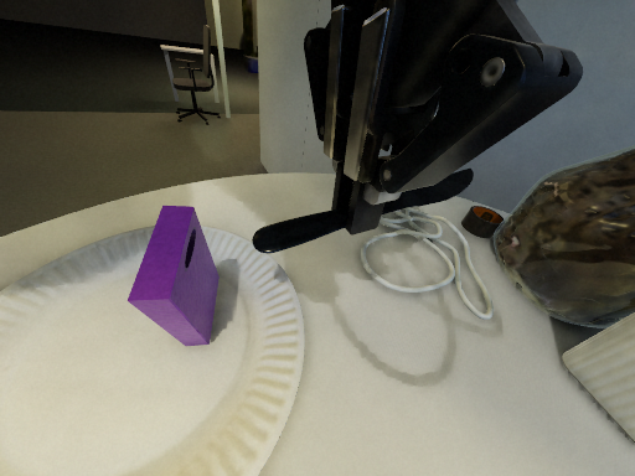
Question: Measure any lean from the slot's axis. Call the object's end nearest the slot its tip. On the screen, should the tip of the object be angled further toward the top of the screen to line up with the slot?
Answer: Yes
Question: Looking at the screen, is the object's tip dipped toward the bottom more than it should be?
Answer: Yes
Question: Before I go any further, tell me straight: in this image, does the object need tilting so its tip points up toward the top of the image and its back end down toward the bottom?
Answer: Yes
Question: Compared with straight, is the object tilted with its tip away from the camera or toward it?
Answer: It's tilted with its tip toward the camera.
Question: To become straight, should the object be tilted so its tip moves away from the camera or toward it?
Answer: It should be tilted so its tip moves away from the camera.
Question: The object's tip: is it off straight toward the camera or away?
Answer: Toward, by 6°.
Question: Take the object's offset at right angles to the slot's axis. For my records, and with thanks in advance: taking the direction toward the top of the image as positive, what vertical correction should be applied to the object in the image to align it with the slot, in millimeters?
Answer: -1.9 mm
